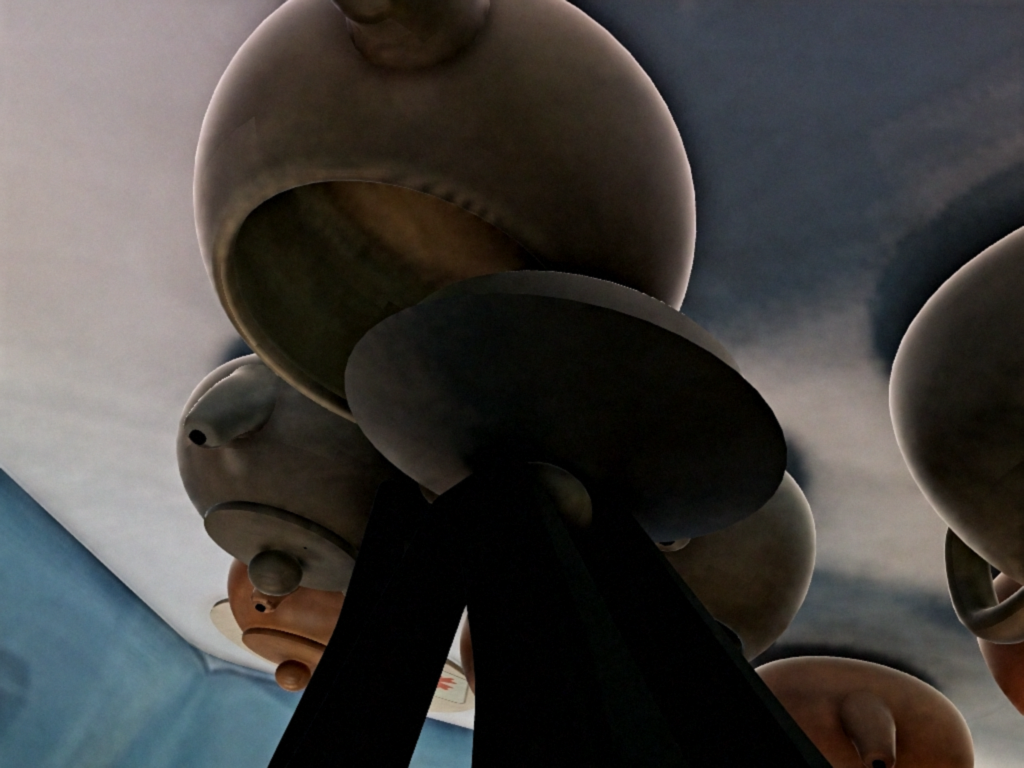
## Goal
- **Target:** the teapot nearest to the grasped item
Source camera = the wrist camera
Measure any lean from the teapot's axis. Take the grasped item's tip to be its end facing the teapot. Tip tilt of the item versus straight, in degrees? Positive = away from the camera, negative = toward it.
-4°
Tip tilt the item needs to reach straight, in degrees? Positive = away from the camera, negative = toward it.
+4°
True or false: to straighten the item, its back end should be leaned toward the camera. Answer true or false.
true
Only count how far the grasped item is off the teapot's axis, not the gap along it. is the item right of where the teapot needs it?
yes
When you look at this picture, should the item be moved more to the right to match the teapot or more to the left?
left
